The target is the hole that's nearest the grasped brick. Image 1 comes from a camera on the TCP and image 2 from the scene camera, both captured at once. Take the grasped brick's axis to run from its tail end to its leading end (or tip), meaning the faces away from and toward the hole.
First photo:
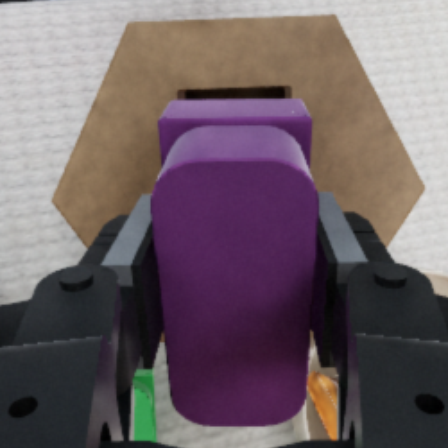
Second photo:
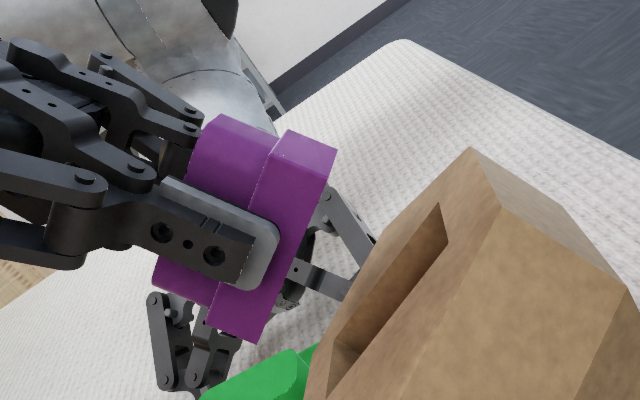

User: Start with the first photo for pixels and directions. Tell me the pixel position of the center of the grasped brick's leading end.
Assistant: (237, 222)
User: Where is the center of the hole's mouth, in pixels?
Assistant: (237, 195)
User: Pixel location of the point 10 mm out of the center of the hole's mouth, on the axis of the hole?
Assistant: (237, 202)
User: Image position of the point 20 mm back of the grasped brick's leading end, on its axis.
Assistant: (237, 261)
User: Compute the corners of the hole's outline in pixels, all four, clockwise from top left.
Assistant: (176, 89), (291, 85), (292, 288), (190, 291)
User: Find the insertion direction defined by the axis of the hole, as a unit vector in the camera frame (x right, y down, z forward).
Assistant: [0.00, -0.29, 0.96]
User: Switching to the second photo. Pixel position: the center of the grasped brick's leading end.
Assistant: (297, 246)
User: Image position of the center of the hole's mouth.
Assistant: (383, 298)
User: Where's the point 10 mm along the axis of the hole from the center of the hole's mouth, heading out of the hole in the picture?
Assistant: (358, 283)
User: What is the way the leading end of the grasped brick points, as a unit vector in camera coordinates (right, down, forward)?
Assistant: [0.92, 0.39, 0.03]
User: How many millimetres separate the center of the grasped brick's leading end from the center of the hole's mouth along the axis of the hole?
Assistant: 33.5 mm
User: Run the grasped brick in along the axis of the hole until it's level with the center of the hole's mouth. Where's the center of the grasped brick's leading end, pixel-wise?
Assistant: (383, 298)
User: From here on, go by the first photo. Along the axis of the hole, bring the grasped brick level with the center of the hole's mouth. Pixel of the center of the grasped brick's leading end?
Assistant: (238, 194)
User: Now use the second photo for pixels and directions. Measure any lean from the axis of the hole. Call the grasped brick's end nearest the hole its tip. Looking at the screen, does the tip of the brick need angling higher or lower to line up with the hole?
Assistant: Lower
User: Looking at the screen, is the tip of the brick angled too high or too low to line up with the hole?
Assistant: Too high
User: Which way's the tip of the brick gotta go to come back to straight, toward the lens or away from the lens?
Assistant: Away
